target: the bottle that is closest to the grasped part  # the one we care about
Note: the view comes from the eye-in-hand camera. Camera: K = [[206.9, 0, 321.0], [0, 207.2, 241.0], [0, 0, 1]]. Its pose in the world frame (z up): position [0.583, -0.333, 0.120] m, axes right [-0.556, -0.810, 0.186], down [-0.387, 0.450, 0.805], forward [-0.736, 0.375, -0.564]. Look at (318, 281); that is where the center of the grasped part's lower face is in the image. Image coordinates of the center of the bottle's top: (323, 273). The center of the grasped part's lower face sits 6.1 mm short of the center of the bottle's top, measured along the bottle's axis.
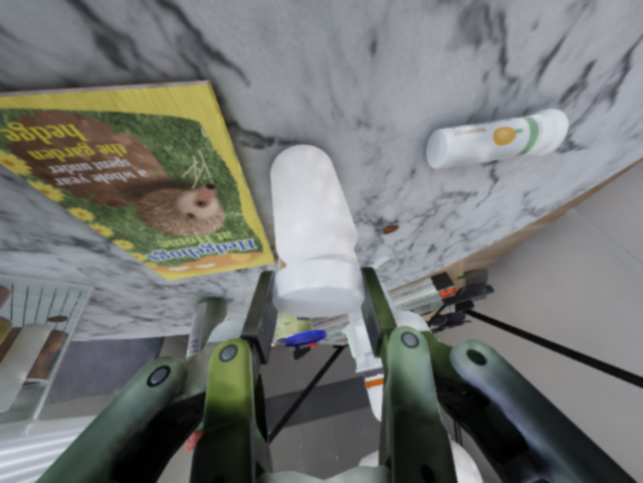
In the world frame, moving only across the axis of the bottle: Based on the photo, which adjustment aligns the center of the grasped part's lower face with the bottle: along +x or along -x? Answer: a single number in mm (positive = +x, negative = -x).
-5.8

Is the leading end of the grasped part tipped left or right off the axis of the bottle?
right

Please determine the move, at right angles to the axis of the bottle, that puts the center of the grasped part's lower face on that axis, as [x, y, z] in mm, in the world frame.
[-5.8, -0.8, 0.0]

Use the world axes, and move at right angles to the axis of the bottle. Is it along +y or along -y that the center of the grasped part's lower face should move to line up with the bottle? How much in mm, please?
0.8 mm -y

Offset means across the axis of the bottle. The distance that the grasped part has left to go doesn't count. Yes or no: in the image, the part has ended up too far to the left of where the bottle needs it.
Yes

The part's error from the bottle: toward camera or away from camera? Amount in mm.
Toward camera, 4.6 mm.

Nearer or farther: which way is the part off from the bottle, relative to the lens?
Nearer

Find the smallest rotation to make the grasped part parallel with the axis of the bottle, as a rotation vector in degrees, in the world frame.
[7, -5, 0]

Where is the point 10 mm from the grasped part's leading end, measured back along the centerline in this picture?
(319, 299)

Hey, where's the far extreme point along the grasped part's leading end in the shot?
(322, 296)

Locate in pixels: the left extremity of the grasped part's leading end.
(275, 284)

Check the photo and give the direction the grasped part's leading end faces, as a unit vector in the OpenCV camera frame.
[-0.05, -0.82, 0.57]

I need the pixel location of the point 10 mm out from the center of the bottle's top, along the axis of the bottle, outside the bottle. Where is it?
(327, 289)

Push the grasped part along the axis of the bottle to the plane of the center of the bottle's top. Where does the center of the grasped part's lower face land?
(316, 271)
